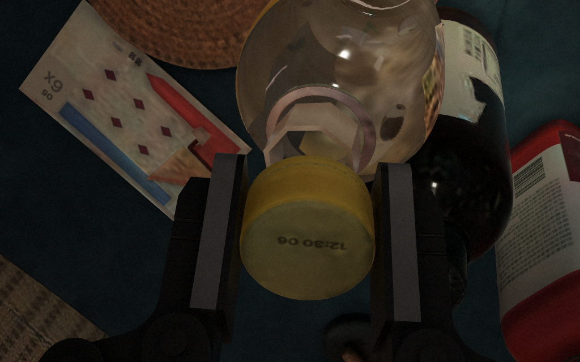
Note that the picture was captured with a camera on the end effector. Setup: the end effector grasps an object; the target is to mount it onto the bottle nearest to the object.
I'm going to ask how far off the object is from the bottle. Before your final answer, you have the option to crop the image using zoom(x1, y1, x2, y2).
zoom(220, 70, 420, 270)
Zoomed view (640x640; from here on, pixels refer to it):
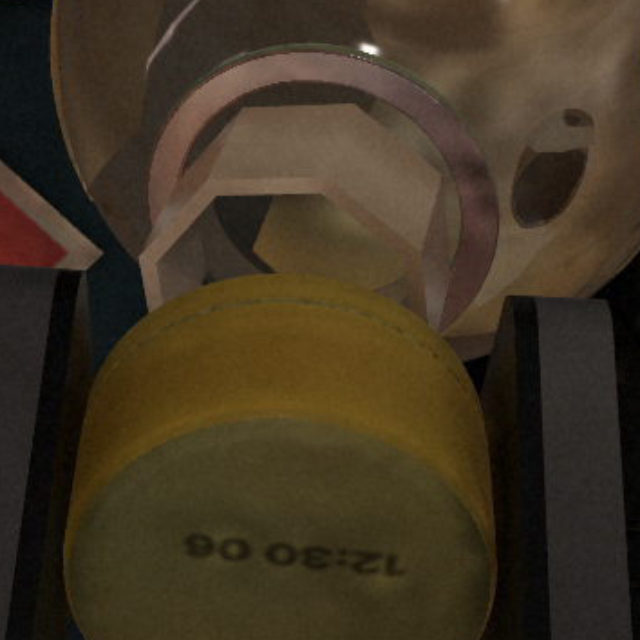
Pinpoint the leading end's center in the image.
(283, 439)
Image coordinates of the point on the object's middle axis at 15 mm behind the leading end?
(278, 570)
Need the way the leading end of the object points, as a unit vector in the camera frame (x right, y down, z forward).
[0.05, -0.57, 0.82]
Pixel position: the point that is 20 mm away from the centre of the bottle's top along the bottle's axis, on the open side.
(233, 448)
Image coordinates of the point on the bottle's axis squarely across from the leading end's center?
(245, 413)
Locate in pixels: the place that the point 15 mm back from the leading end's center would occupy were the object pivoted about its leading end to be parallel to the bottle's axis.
(242, 563)
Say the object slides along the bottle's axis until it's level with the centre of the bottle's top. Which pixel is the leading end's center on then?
(319, 330)
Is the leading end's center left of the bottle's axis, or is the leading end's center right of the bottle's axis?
right
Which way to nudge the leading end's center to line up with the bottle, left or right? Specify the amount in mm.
left, 3 mm
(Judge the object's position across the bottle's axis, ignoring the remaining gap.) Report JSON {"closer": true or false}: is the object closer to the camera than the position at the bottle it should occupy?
{"closer": false}
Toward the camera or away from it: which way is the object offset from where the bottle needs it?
Away
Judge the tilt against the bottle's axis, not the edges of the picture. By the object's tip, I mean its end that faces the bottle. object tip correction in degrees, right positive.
10
